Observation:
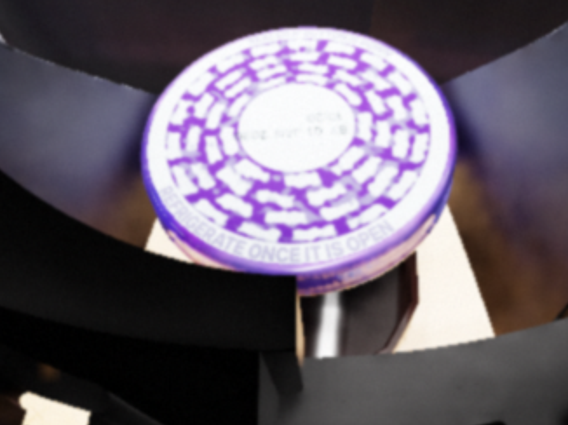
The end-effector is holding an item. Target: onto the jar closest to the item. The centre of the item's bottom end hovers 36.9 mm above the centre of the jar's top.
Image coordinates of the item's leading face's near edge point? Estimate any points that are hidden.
(313, 296)
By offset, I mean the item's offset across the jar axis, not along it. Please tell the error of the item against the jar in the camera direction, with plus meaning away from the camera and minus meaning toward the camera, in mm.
+22 mm
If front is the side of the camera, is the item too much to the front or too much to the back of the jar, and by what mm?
Too much to the back, 22 mm.
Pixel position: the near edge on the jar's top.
(323, 385)
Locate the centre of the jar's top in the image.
(312, 279)
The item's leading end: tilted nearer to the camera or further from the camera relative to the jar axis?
Nearer
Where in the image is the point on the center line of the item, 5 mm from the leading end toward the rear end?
(297, 133)
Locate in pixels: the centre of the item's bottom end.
(298, 148)
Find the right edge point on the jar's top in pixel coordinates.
(420, 264)
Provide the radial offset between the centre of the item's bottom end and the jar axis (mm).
22
